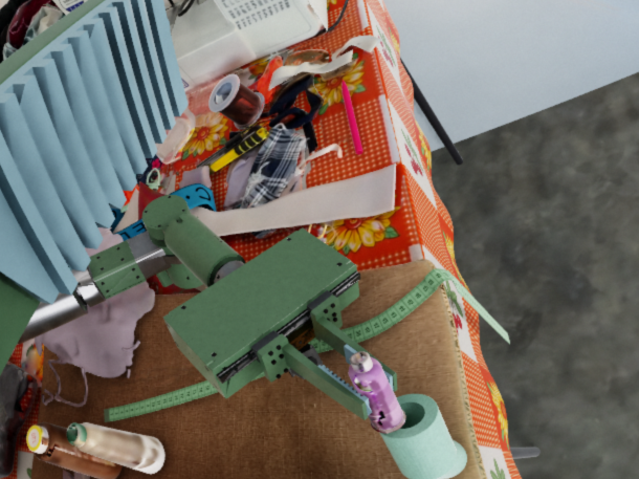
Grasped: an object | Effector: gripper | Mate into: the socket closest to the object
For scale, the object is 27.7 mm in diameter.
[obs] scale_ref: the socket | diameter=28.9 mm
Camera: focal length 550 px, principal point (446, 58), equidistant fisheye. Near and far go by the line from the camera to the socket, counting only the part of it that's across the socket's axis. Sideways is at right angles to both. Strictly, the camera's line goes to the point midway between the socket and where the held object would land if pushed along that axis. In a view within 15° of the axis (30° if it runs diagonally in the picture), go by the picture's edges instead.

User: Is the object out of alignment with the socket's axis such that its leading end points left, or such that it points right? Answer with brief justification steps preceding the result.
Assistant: Leading end at (388, 420)
50 mm back along its center line: (369, 376)
If it were straight, that would be at (366, 375)
The difference has a component of 2.1 px right
At about 1.4 px/mm, that's 2.1 / 1.4 = 1.5 mm
Its rear end leans asin(1.5 / 50) = 2° that way, so its leading end points left
So: left
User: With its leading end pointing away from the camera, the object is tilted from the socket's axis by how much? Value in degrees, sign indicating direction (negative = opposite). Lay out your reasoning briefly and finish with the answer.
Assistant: If it were straight, the object would be seen about 47° from end-on
It's seen about 44° from end-on
Its rear end leans 47 - 44 = 3° toward the camera, so its leading end points away from the camera
So: 3
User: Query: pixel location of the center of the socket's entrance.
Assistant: (406, 415)
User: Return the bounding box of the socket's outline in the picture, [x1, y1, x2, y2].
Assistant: [388, 402, 424, 428]
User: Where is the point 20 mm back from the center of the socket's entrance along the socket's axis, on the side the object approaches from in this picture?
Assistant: (398, 398)
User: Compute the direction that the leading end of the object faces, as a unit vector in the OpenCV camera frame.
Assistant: [0.22, 0.96, 0.19]
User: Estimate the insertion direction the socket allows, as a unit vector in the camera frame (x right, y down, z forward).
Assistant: [0.26, 0.95, 0.16]
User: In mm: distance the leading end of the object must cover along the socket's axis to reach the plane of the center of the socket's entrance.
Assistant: 1.4 mm
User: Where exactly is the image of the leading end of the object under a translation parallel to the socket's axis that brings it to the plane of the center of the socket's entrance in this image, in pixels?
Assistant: (389, 421)
